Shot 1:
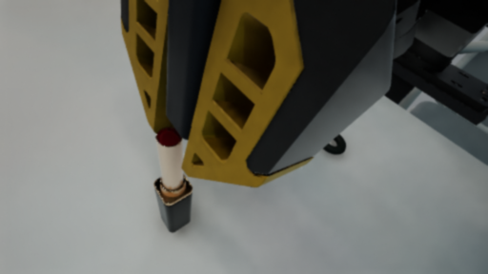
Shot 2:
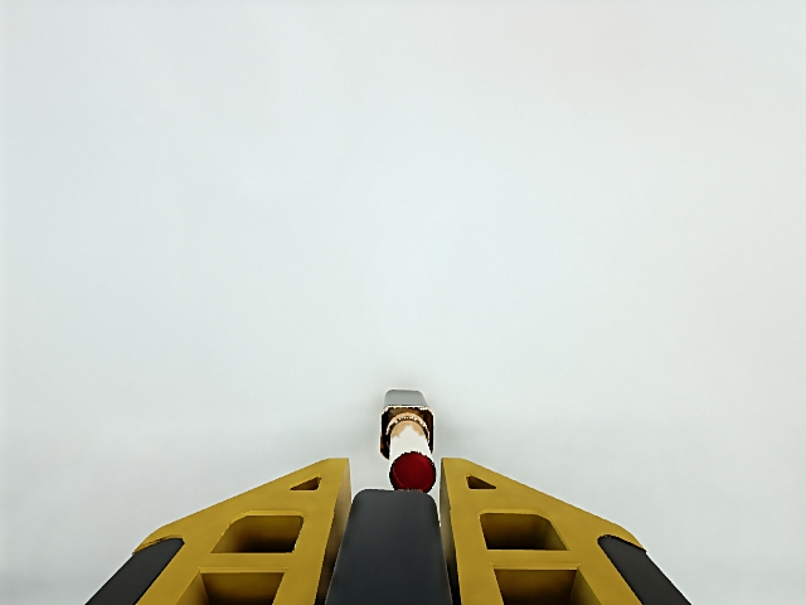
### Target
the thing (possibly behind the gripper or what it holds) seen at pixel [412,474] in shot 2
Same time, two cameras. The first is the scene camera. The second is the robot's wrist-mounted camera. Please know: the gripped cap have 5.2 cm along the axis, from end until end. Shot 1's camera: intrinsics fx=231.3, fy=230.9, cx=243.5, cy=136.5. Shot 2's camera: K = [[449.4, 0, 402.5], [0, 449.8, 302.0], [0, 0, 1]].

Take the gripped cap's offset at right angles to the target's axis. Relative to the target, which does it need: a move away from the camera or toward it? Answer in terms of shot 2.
toward
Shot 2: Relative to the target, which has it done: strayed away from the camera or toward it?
away
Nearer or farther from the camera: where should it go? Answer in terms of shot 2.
nearer
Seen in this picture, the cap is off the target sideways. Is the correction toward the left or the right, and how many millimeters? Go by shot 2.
Toward the right, 4.2 mm
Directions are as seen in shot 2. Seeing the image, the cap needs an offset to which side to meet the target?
The right
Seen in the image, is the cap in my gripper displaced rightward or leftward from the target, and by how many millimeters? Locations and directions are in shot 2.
Leftward, 4.2 mm
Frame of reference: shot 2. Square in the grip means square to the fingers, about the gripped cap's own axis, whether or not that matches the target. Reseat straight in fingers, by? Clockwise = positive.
-3°
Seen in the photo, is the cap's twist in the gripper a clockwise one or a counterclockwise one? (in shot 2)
It's a clockwise twist.
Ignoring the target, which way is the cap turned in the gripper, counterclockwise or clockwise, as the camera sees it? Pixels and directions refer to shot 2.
It's turned clockwise in the gripper.
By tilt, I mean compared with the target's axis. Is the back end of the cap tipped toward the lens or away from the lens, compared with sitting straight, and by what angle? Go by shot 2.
Away from the lens, 4°
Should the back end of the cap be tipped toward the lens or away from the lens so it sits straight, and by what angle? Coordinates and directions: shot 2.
Toward the lens, 4°
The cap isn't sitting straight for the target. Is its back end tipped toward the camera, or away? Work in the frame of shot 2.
Away
